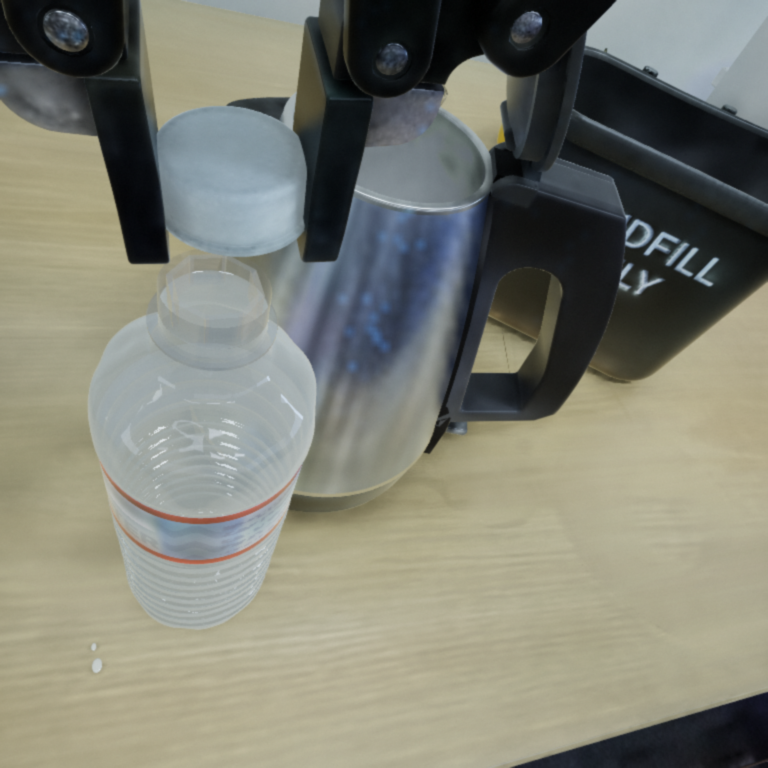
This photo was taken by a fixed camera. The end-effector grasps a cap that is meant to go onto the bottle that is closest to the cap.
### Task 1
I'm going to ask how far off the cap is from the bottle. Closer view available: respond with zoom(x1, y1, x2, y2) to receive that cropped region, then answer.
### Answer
zoom(30, 70, 340, 380)
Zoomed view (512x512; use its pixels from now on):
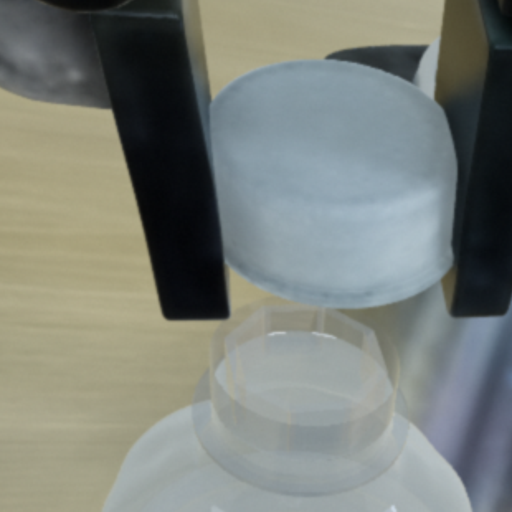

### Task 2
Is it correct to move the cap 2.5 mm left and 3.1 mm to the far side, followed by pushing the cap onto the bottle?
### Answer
Not yet. Tilt the cap's tail end 5° right and 3° to the far side, pivoting on its bottom. Then make that move, and guide it straight on.

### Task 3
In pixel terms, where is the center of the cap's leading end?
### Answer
x=338, y=220

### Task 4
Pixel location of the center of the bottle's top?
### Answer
x=307, y=355

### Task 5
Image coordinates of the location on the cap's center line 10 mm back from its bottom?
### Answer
x=336, y=145

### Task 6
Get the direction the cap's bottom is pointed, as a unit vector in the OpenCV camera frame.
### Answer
[-0.20, 0.55, 0.81]

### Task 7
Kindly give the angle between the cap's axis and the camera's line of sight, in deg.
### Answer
51°

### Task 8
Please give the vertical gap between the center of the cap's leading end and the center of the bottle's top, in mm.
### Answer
25.2 mm

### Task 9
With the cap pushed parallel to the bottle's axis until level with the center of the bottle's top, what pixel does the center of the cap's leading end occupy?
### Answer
x=325, y=373
